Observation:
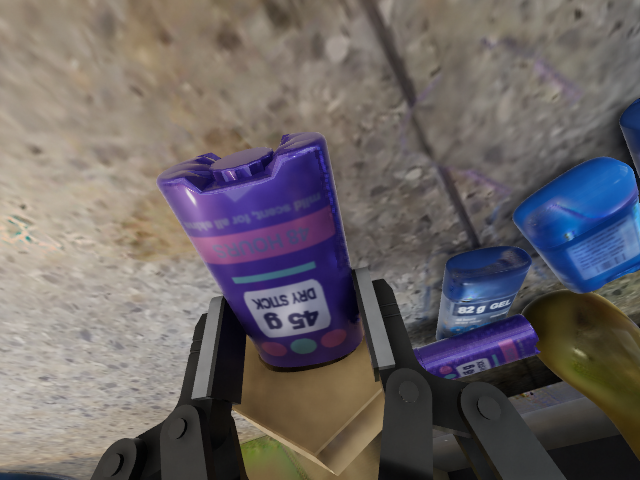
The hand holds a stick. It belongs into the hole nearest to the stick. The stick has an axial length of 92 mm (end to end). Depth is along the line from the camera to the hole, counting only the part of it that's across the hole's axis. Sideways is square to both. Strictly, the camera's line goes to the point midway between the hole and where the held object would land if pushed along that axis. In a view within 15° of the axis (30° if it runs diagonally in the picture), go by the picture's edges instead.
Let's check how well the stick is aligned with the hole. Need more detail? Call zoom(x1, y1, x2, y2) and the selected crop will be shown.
zoom(170, 110, 500, 440)
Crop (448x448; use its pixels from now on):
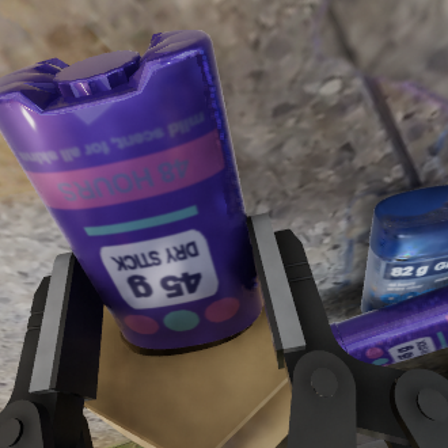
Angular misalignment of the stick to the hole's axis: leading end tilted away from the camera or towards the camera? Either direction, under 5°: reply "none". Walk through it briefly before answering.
If it were straight, the stick would be seen about 33° from end-on
It's seen about 36° from end-on
Its rear end leans 36 - 33 = 3° away from the camera, so its leading end points towards the camera
So: none
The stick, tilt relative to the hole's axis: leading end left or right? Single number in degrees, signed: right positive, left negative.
-4
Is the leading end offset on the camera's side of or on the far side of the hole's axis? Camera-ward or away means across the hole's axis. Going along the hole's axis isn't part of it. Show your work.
Leading end at (191, 308), hole at (187, 312)
Gap along the axis ≈ 4.0 mm
Pushed straight in, it lands at (194, 314)
Its miss has a component of 4.6 px towards the camera
Scale that way ≈ 2.38 px/mm
Offset = 4.6 / 2.38 = 1.9 mm
So: Camera's side
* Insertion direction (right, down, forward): [0.24, 0.75, 0.62]
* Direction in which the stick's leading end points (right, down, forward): [0.21, 0.80, 0.56]
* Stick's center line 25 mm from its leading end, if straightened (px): (170, 269)
